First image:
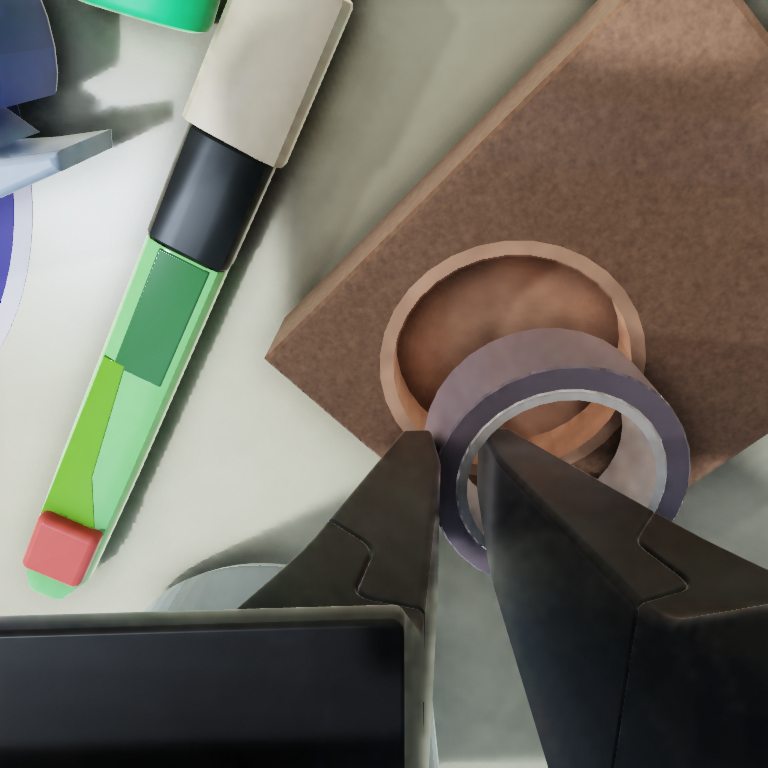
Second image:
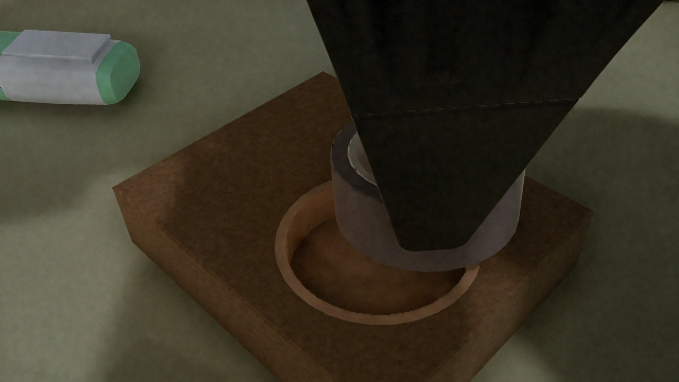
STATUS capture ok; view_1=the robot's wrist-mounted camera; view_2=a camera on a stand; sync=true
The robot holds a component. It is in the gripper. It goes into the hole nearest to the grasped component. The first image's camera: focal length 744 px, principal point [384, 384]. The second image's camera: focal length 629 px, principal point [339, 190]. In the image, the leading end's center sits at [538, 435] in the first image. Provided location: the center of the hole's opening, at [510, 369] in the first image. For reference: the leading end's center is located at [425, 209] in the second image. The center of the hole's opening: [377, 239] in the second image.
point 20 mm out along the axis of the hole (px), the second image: [379, 163]
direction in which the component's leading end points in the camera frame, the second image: [0.07, 0.80, 0.60]
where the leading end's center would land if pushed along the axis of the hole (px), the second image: [424, 221]
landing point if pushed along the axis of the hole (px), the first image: [535, 424]
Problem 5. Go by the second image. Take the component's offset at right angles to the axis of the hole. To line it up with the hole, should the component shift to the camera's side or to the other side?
the camera's side
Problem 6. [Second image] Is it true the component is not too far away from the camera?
No
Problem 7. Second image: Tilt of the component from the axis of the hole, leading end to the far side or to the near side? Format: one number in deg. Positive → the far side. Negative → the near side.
-5
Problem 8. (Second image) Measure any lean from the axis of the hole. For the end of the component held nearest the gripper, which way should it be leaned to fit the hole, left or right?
right
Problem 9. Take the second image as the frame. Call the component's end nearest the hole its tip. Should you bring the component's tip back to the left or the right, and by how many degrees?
The left, 3°
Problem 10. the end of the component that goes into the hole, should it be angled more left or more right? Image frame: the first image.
right
